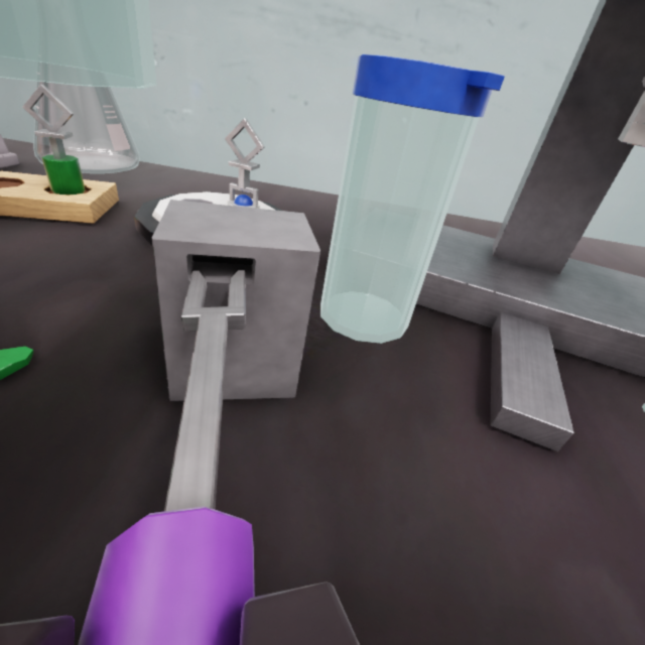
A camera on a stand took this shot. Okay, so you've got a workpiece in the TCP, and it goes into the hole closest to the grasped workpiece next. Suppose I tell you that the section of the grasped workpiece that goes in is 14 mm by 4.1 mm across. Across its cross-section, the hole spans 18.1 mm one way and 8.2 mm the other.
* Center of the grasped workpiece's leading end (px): [219, 276]
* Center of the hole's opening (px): [221, 269]
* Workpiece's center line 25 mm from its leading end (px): [213, 330]
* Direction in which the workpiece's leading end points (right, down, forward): [-0.17, -0.58, 0.80]
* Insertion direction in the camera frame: [-0.19, -0.58, 0.79]
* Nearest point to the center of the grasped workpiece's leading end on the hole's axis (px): [221, 271]
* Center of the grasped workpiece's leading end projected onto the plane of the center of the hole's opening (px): [219, 275]
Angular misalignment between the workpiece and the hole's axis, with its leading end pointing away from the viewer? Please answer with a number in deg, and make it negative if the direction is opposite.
0
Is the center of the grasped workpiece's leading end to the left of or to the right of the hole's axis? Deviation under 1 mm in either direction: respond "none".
none
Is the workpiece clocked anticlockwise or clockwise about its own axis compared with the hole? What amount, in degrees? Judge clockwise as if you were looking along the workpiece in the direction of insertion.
5° anticlockwise
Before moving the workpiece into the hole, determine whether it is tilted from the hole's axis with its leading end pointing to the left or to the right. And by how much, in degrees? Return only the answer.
1° right
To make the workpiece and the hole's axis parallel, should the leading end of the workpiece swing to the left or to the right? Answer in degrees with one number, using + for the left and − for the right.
1
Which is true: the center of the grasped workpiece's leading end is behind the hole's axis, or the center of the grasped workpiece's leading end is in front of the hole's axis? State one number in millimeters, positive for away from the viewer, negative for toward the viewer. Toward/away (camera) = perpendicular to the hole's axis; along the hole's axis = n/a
1.8
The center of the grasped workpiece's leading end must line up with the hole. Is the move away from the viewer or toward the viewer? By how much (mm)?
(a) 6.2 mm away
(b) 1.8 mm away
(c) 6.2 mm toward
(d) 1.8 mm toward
d
